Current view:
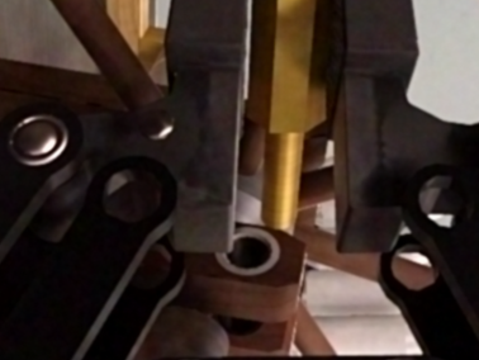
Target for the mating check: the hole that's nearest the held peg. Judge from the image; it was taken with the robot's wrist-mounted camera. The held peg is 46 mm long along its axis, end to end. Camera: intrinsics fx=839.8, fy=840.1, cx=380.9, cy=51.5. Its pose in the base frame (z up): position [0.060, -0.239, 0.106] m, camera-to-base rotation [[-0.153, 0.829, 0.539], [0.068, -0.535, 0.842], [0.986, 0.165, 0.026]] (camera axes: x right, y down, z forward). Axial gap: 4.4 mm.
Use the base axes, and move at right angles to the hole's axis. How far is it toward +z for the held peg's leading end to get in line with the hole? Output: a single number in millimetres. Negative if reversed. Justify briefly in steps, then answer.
Move to the right ≈ -3.9 mm, along [-0.03, 0.14, 0.99]
Move further from the camera ≈ -1.8 mm, along [0.00, 0.99, -0.14]
z: -3.9 × 0.99 + -1.8 × -0.14 = -3.6 mm
=> -3.6
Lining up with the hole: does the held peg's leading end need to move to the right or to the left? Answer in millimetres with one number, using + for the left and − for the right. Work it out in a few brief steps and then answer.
Leading end at (277, 220), hole at (247, 251)
Gap along the axis ≈ 4.4 mm
Pushed straight in, it lands at (275, 242)
Its miss has a component of 27.8 px to the right
Scale that way ≈ 7.06 px/mm
Offset = 27.8 / 7.06 = 3.9 mm
=> 3.9
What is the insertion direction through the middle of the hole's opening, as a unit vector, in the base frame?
[1.00, 0.00, 0.03]
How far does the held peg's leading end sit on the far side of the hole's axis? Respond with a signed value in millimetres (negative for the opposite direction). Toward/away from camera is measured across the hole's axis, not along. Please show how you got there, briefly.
Leading end at (277, 220), hole at (247, 251)
Gap along the axis ≈ 4.4 mm
Pushed straight in, it lands at (275, 242)
Its miss has a component of 9.3 px further from the camera
Scale that way ≈ 5.21 px/mm
Offset = 9.3 / 5.21 = 1.8 mm
=> 1.8
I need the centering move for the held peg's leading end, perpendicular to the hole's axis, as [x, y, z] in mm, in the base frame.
[0.1, -2.3, -3.7]
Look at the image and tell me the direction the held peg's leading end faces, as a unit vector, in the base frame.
[1.00, 0.02, 0.03]
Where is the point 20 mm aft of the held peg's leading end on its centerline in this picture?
(286, 109)
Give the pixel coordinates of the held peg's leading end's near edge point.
(277, 233)
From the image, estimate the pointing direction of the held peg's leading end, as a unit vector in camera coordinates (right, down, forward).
[-0.12, 0.82, 0.56]
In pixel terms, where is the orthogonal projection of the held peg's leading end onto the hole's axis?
(248, 228)
